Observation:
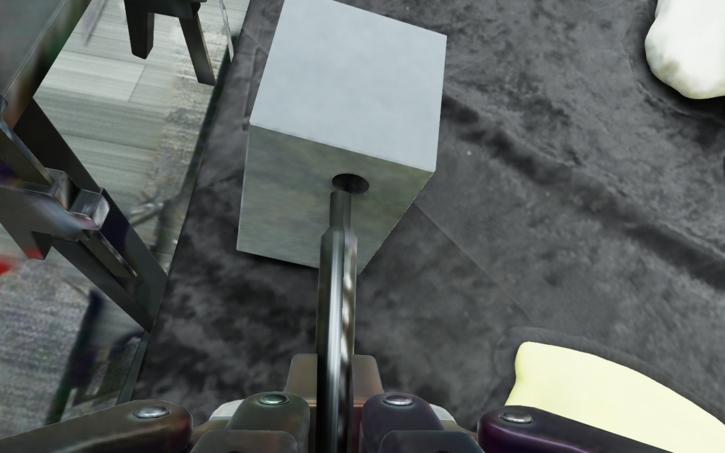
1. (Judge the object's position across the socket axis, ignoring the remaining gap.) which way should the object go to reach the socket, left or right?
right

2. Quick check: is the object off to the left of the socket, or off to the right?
It's off to the left.

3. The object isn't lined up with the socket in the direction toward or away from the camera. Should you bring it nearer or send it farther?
Nearer

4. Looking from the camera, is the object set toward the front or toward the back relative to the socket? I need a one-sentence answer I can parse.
It is set toward the back.

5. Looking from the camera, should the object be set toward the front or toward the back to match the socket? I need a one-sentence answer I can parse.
It should be set toward the front.

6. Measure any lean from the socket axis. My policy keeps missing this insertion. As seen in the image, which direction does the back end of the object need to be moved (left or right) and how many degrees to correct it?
Left, 7 degrees

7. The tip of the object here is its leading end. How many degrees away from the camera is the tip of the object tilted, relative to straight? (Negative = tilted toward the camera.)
-7°

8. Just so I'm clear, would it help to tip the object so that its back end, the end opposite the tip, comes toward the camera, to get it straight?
Yes
